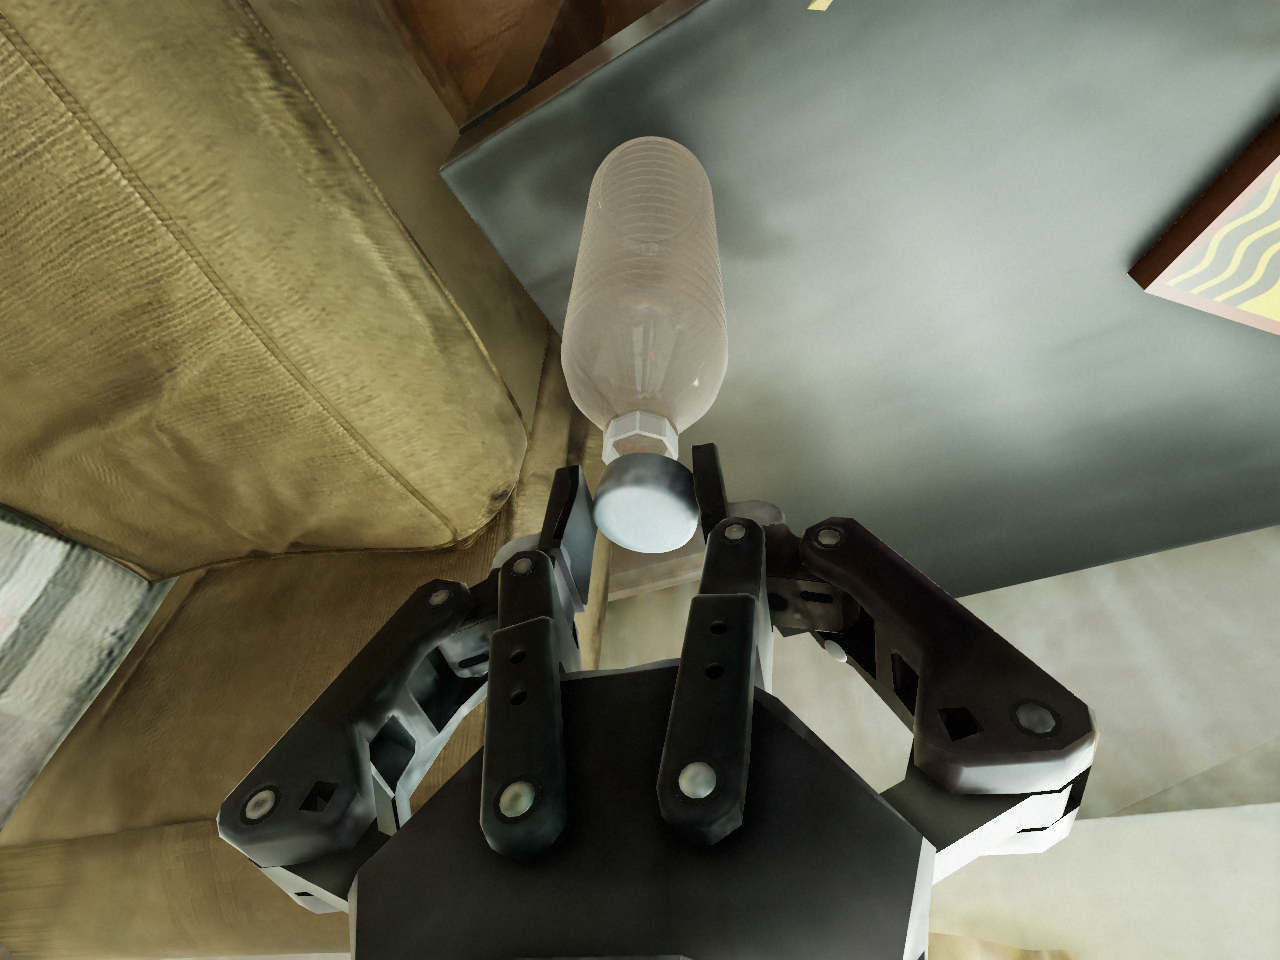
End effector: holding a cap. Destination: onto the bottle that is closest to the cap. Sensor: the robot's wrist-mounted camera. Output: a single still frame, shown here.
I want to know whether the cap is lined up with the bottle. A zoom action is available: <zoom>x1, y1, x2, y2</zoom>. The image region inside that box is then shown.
<zoom>550, 300, 790, 540</zoom>
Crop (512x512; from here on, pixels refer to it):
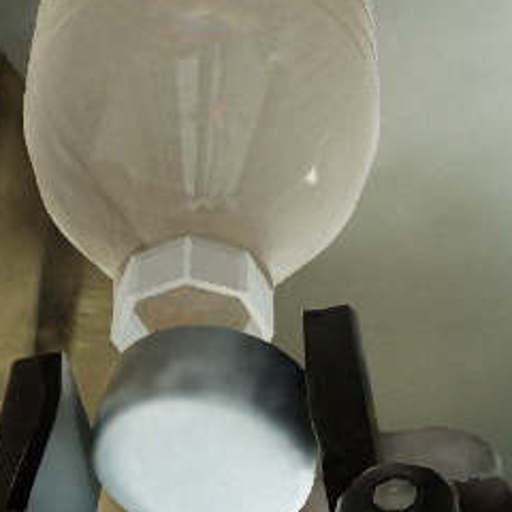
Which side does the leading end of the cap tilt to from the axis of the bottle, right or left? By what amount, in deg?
right, 10 degrees
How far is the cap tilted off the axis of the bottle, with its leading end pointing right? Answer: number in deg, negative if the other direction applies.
10
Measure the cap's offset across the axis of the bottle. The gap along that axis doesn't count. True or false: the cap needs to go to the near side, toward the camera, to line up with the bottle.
False
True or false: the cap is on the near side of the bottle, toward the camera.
True
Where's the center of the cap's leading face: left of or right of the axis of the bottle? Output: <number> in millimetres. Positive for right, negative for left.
3.5
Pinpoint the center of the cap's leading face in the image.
[214, 403]
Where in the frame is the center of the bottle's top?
[191, 336]
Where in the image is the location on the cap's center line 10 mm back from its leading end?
[201, 457]
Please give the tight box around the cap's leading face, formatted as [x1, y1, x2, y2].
[108, 322, 323, 475]
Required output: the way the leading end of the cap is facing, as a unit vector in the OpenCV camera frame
[0.19, -0.70, 0.69]
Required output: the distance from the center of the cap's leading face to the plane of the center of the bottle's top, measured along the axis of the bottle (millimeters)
19.9 mm
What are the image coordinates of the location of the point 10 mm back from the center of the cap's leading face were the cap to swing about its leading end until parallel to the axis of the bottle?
[213, 459]
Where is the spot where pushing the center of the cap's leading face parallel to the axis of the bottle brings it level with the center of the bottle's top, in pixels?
[215, 303]
